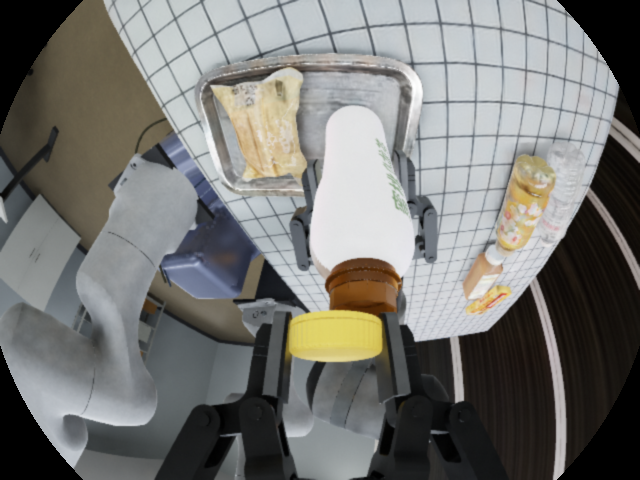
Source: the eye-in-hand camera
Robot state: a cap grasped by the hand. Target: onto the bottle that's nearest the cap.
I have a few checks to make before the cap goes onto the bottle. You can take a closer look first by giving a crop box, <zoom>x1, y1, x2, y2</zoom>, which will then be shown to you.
<zoom>200, 200, 430, 430</zoom>
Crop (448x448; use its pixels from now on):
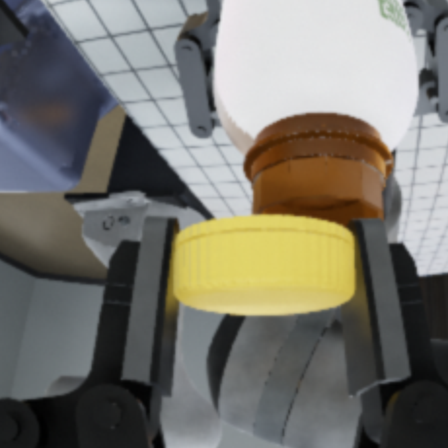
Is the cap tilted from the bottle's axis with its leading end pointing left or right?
left
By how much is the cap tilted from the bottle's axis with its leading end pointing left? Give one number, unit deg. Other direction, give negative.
3
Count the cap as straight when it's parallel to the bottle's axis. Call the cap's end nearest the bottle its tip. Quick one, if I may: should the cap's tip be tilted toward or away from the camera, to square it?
Away
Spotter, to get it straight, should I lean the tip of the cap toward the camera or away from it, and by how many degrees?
Away from the camera, 2°
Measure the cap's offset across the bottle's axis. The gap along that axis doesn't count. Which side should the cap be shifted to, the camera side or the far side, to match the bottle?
The far side, 11.1 mm.
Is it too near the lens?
Yes
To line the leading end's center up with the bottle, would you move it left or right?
right
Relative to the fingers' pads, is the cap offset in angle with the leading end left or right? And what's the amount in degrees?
0°
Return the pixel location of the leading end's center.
[264, 244]
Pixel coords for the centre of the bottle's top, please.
[318, 222]
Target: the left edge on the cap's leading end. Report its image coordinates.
[177, 244]
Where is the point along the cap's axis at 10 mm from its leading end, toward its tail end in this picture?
[264, 287]
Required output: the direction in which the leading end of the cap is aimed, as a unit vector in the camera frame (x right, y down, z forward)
[0.03, -0.79, 0.61]
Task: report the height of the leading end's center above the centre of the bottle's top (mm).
9.8 mm
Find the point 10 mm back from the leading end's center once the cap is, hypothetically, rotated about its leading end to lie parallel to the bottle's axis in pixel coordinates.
[261, 287]
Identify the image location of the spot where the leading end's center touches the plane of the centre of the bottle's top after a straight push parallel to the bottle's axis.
[266, 204]
